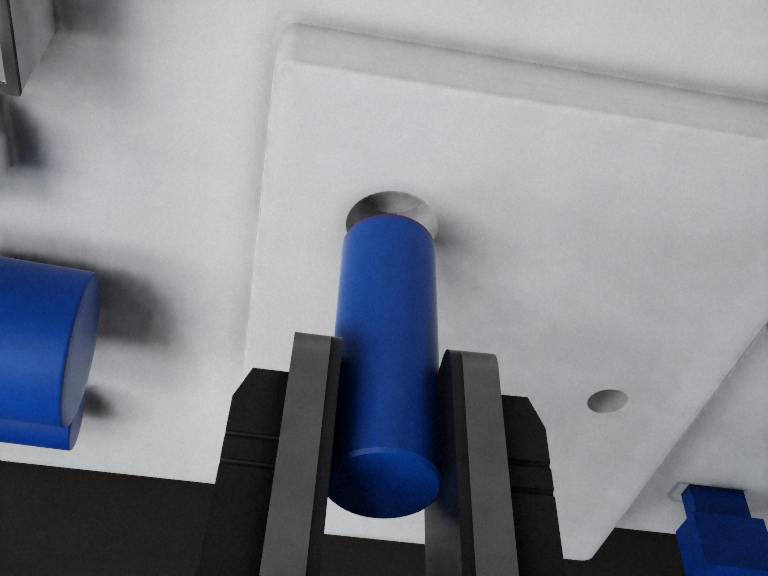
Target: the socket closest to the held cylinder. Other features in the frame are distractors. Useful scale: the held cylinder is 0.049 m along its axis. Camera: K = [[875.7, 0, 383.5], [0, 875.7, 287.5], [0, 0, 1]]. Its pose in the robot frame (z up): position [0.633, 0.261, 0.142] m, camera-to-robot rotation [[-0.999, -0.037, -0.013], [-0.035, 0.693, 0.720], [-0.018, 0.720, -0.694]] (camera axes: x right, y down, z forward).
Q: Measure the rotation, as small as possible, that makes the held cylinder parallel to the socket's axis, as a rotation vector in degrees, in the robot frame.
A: [-3, 0, 0]
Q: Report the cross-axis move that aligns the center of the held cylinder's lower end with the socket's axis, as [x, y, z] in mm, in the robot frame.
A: [-0.6, 4.4, 0.0]
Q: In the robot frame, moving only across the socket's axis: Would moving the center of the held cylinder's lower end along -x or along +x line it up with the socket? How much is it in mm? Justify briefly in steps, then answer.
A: Move right ≈ 0.5 mm, along [-1.00, -0.03, 0.00]
Move to the far side ≈ 4.4 mm, along [-0.03, 1.00, 0.00]
x: 0.5 × -1.0 + 4.4 × -0.03 = -0.6 mm
Final answer: -x, 0.6 mm
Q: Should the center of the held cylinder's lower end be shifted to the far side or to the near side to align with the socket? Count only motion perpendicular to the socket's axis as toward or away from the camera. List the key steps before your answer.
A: Leading end at [388, 248], socket at [391, 226]
Gap along the axis ≈ 10.6 mm
Pushed straight in, it lands at [389, 208]
Its miss has a component of 18.1 px to the near side
Scale that way ≈ 4.07 px/mm
Offset = 18.1 / 4.07 = 4.4 mm
Final answer: Far side
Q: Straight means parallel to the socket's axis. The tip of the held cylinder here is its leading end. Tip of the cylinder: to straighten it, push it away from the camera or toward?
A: Toward
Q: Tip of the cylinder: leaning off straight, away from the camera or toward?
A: Away
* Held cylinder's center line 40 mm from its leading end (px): [383, 433]
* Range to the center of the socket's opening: 16.4 cm
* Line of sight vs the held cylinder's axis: 41°
